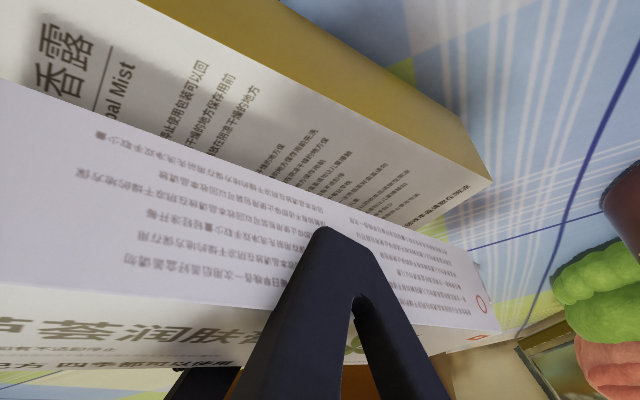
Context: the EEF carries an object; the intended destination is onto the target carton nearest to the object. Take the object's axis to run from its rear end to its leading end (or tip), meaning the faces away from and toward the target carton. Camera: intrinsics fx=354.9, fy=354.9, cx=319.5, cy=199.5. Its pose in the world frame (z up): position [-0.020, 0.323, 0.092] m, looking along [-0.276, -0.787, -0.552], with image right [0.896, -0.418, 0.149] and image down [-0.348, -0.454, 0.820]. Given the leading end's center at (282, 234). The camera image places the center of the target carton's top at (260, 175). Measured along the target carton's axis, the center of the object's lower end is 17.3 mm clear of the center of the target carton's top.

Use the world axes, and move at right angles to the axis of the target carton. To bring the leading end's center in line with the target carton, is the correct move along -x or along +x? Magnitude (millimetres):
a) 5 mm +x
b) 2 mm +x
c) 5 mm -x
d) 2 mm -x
d

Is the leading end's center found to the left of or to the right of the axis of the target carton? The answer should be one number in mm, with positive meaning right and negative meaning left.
4

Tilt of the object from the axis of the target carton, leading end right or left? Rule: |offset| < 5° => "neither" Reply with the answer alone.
neither

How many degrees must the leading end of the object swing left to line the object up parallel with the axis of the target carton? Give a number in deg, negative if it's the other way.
-1

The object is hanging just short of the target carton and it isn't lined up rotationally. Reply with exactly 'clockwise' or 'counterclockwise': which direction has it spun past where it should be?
clockwise

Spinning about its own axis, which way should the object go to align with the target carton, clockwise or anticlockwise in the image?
It should go anticlockwise.

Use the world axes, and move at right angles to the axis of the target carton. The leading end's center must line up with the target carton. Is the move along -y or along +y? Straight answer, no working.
+y

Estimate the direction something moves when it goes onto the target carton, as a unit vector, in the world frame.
[0.00, 0.00, -1.00]

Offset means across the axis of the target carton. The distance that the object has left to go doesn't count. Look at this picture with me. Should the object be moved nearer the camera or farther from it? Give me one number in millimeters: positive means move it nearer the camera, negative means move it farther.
+3 mm

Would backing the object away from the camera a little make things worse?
Yes

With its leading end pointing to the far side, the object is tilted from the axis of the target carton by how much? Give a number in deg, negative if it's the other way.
0

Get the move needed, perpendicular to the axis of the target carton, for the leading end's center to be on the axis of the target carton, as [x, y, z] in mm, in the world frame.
[-2.2, 4.8, 0.0]
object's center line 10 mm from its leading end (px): (286, 271)
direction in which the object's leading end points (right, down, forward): [-0.16, -0.82, 0.56]
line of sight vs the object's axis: 61°
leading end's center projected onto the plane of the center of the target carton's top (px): (276, 180)
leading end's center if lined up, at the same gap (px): (264, 230)
